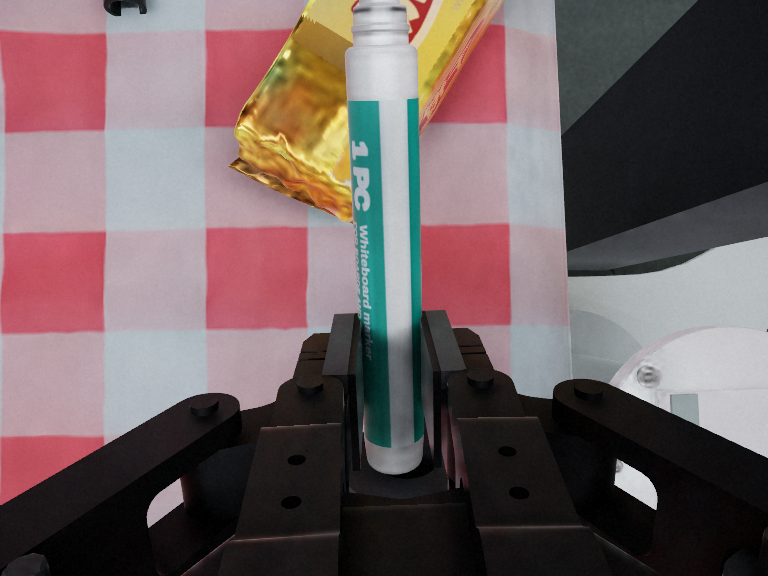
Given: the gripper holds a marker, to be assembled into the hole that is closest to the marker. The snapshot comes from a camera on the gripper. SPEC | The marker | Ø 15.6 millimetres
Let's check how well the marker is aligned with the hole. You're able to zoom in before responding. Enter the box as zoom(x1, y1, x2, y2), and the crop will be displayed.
zoom(270, 270, 530, 530)
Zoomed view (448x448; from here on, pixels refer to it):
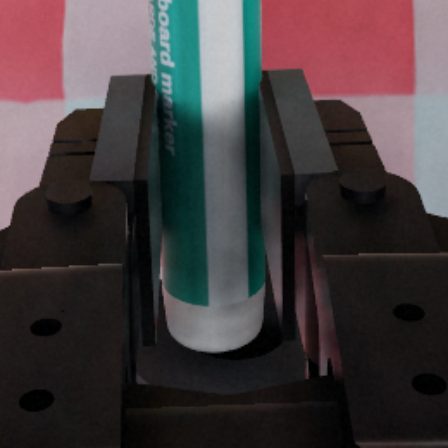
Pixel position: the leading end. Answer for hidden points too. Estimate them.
(215, 327)
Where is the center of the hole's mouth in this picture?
(235, 326)
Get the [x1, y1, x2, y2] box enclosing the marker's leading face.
[167, 301, 262, 356]
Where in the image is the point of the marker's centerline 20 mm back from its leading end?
(211, 211)
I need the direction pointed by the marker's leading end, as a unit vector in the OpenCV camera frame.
[0.03, 0.94, 0.33]
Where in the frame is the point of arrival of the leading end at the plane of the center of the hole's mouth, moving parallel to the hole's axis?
(215, 339)
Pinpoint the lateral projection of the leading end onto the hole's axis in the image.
(235, 314)
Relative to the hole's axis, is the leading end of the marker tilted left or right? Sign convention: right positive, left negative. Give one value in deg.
1
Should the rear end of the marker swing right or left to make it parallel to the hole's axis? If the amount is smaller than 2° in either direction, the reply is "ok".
ok
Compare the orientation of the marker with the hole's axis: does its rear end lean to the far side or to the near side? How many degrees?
2° to the far side
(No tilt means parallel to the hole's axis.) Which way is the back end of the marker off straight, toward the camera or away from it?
Away from the camera, by 2°.
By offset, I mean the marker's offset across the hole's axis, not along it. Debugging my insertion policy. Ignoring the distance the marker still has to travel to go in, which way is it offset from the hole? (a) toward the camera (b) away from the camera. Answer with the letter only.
a
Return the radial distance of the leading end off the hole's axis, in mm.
4.6
